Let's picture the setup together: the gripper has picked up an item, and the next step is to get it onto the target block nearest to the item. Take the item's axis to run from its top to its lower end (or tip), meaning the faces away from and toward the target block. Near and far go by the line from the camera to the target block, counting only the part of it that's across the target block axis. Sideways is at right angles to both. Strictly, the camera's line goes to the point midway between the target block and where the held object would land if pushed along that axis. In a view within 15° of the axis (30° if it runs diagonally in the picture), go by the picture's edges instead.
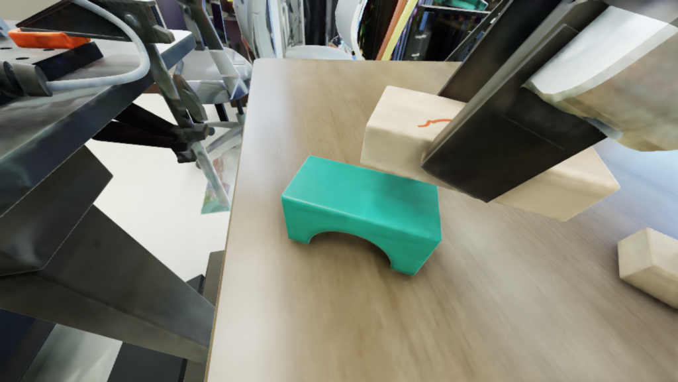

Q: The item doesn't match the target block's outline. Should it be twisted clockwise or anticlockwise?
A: anticlockwise
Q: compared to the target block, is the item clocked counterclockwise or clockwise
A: clockwise
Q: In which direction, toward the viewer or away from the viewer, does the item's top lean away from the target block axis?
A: toward
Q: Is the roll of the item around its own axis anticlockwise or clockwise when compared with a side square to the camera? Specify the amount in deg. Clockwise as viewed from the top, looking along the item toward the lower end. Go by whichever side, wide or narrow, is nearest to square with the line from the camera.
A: anticlockwise, 18°
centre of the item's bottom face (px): [453, 162]
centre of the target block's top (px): [364, 189]
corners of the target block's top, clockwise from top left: [308, 153], [438, 183], [444, 242], [278, 197]
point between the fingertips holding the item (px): [450, 146]
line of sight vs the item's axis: 56°
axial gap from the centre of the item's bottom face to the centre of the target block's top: 16 mm
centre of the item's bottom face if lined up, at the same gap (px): [371, 156]
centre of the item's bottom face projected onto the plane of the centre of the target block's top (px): [434, 195]
